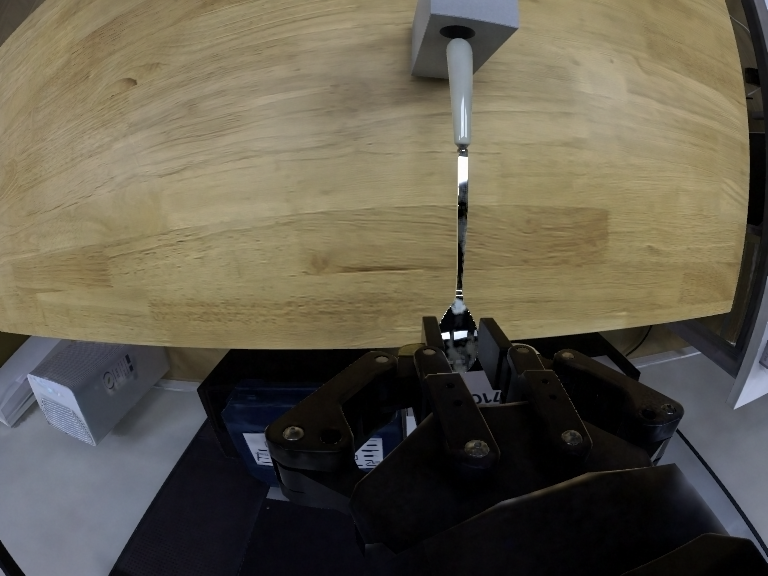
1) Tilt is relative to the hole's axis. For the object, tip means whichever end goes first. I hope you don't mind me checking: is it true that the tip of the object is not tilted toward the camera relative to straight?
Yes
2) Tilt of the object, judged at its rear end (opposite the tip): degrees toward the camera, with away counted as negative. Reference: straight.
6°
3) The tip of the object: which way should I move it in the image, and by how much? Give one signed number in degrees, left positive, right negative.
-3°
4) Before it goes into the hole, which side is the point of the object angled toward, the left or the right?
It's angled toward the left.
